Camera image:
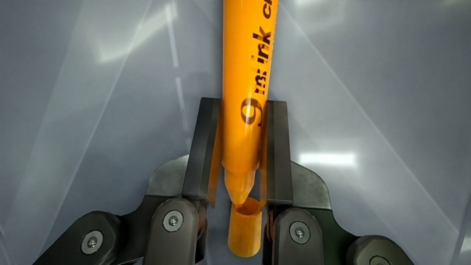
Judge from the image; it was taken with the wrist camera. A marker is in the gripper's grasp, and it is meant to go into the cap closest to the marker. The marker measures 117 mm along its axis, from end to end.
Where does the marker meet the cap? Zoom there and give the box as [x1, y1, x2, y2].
[160, 150, 270, 260]
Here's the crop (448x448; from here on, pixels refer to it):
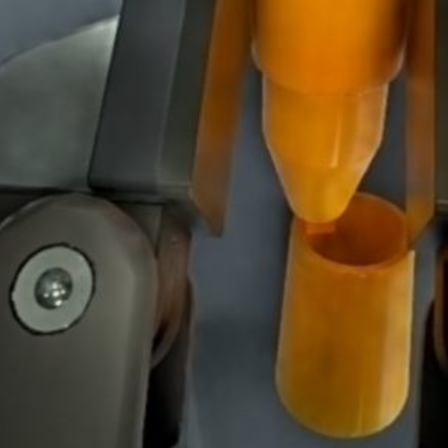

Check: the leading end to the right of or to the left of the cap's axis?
Left

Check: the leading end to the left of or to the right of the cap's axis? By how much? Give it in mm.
4.2 mm left

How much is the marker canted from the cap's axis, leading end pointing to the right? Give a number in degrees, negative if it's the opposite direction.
0

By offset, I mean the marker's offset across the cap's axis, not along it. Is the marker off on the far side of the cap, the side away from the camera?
No

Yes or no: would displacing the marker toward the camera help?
No

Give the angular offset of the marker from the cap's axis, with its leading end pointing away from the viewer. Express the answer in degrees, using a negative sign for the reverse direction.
5

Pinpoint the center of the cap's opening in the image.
(353, 228)

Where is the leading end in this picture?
(319, 233)

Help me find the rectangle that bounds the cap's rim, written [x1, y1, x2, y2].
[300, 195, 406, 266]

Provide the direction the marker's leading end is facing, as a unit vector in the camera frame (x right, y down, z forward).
[-0.05, 0.92, 0.38]

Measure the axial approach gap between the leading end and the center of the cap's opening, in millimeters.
1.6

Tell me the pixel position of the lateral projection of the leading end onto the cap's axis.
(353, 218)

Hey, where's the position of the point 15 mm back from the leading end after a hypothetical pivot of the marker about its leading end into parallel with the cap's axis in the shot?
(325, 127)

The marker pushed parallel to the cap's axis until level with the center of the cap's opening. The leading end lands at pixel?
(318, 243)

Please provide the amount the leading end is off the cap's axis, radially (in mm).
5.5
